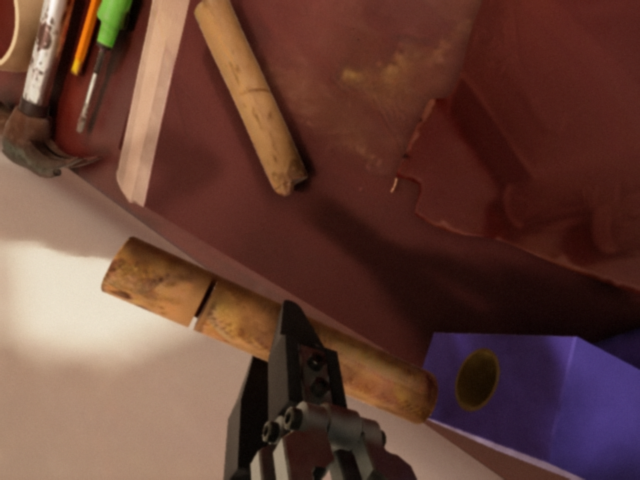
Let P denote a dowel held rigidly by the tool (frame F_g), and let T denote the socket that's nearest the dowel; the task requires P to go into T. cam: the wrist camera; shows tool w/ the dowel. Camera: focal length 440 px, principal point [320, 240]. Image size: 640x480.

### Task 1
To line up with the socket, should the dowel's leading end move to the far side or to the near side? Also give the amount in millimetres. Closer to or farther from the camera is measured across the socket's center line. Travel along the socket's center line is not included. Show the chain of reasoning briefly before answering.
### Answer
Leading end at [423, 398], socket at [476, 378]
Gap along the axis ≈ 16.1 mm
Pushed straight in, it lands at [452, 411]
Its miss has a component of 10.3 px to the far side
Scale that way ≈ 1.41 px/mm
Offset = 10.3 / 1.41 = 7.3 mm
So: near side, 7.3 mm

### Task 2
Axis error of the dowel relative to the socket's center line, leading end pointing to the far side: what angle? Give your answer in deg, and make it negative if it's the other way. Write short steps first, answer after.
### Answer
Leading end at [423, 398]
50 mm back along its center line: [324, 354]
If it were straight, that would be at [324, 353]
The difference has a component of 0.4 px to the near side
At about 0.75 px/mm, that's 0.4 / 0.75 = 0.5 mm
Its back end leans asin(0.5 / 50) = 1° that way, so its leading end points to the far side
So: 1

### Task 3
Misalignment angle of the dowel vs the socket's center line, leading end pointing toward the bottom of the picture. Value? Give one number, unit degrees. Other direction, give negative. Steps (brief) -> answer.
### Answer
Leading end at [423, 398]
50 mm back along its center line: [324, 354]
If it were straight, that would be at [324, 353]
The difference has a component of 1.0 px toward the bottom of the picture
At about 2.44 px/mm, that's 1.0 / 2.44 = 0.4 mm
Its back end leans asin(0.4 / 50) = 0° that way
So: 0
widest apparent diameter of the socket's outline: 57 px
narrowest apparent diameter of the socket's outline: 36 px
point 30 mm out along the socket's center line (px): [419, 351]
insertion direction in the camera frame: [0.87, 0.45, 0.19]
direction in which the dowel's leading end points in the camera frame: [0.87, 0.44, 0.21]
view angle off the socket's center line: 54 degrees
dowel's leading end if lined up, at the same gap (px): [446, 364]
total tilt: 1 degree
